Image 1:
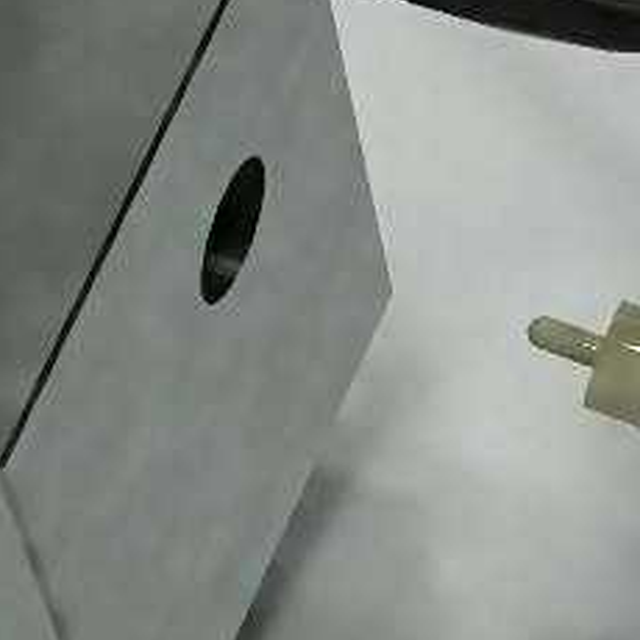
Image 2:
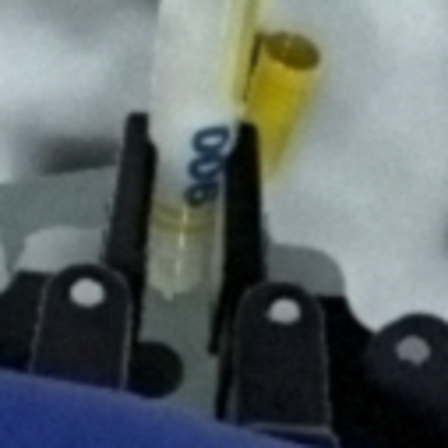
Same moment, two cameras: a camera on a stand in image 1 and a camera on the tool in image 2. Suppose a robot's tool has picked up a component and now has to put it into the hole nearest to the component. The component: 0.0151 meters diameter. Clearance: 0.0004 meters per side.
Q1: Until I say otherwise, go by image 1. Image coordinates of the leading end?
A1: [528, 327]
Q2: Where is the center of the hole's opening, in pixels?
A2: [233, 230]
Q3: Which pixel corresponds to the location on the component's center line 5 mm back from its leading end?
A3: [576, 344]
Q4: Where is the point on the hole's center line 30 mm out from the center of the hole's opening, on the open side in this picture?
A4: [511, 321]
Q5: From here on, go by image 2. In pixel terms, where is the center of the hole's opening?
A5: [151, 369]
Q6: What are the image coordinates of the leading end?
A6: [169, 296]
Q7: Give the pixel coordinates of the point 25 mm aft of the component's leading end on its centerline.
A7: [181, 209]
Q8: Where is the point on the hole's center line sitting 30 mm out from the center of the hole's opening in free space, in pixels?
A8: [170, 303]
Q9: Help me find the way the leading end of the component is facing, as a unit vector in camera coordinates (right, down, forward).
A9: [-0.08, 0.81, 0.59]
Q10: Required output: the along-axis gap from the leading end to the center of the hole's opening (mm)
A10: 32
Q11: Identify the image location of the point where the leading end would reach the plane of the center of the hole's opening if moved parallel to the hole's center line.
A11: [149, 366]
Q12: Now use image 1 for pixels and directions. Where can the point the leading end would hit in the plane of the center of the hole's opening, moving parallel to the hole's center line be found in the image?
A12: [235, 231]
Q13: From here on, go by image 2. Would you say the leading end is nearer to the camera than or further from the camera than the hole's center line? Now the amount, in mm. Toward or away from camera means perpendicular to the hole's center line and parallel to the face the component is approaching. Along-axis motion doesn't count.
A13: 0 mm
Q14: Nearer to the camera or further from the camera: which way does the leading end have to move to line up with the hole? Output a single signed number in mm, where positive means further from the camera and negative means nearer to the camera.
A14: 0
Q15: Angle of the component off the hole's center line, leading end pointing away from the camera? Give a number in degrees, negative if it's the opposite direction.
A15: -6
